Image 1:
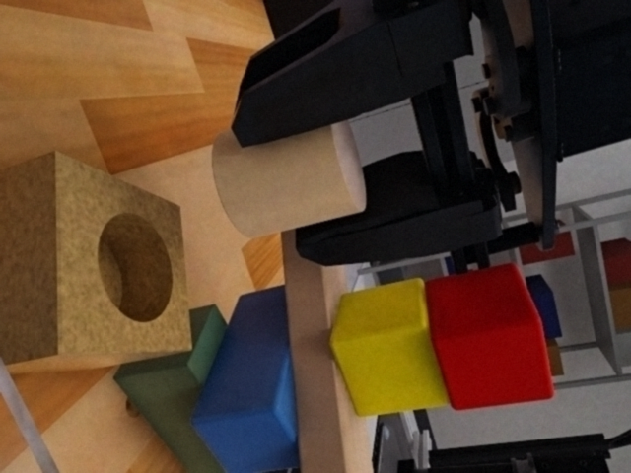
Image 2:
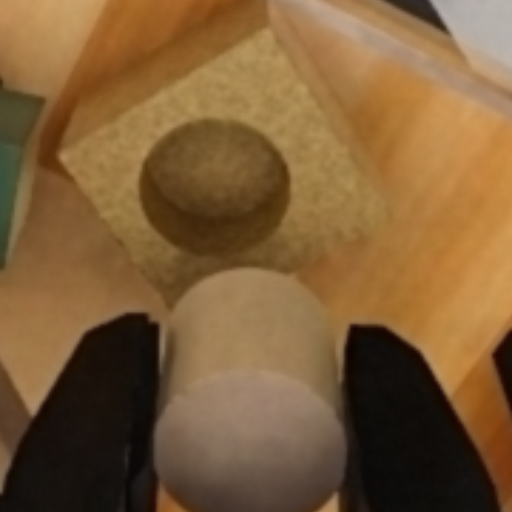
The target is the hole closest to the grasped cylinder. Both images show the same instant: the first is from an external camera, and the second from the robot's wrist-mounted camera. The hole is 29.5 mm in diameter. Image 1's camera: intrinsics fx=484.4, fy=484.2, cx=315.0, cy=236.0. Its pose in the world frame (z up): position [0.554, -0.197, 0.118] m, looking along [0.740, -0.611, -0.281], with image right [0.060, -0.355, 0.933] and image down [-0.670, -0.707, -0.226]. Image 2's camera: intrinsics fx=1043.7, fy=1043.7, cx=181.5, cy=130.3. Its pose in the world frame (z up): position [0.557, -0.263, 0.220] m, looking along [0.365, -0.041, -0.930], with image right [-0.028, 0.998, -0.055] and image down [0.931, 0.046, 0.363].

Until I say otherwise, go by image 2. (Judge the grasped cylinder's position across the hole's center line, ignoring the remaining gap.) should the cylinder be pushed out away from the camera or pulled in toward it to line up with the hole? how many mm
pulled in toward the camera, 14 mm
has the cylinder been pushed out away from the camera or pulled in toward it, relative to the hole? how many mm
pushed out away from the camera, 14 mm
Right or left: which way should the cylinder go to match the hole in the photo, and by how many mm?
Left, 7 mm
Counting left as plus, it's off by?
-7 mm
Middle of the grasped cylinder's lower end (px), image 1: (240, 185)
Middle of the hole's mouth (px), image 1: (138, 266)
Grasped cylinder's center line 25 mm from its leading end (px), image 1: (331, 159)
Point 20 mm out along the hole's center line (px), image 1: (204, 250)
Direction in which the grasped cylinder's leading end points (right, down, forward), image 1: [-0.94, 0.22, 0.28]
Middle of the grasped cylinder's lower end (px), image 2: (249, 340)
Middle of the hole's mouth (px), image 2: (214, 189)
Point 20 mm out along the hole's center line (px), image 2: (211, 236)
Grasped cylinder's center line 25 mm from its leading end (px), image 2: (249, 434)
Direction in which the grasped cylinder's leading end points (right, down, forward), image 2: [0.06, -0.37, 0.93]
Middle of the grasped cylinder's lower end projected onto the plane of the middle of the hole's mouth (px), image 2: (248, 254)
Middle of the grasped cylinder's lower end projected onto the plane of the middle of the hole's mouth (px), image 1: (139, 213)
